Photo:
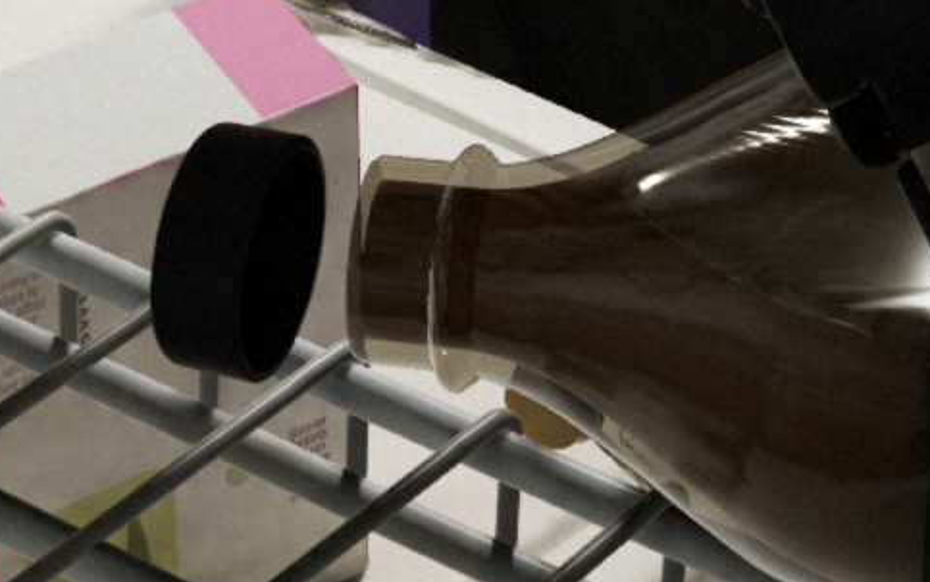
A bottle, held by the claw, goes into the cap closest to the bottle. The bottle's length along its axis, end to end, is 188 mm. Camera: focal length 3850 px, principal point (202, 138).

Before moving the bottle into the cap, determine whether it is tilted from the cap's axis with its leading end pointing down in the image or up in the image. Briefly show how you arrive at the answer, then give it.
Leading end at (364, 257)
50 mm back along its center line: (791, 299)
If it were straight, that would be at (778, 341)
The difference has a component of 43.9 px up in the image
At about 8.77 px/mm, that's 43.9 / 8.77 = 5.0 mm
Its rear end leans asin(5.0 / 50) = 6° that way, so its leading end points down in the image
Final answer: down

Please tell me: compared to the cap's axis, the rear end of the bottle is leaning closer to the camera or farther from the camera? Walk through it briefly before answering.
If it were straight, the bottle would be seen about 73° from end-on
It's seen about 80° from end-on
Its rear end leans 80 - 73 = 7° farther from the camera, so its leading end points closer to the camera
Final answer: farther

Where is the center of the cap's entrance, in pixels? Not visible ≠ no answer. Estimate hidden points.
(281, 259)

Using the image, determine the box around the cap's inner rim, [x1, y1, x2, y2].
[239, 147, 322, 371]

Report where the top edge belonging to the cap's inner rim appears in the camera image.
(304, 146)

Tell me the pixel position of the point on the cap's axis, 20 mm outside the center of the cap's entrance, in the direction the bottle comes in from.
(441, 292)

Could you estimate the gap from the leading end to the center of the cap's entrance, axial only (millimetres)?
9.8 mm

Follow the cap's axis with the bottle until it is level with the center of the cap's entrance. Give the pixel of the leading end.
(287, 242)

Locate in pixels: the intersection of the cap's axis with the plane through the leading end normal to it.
(359, 275)

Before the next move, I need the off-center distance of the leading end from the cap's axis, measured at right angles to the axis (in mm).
2.3 mm
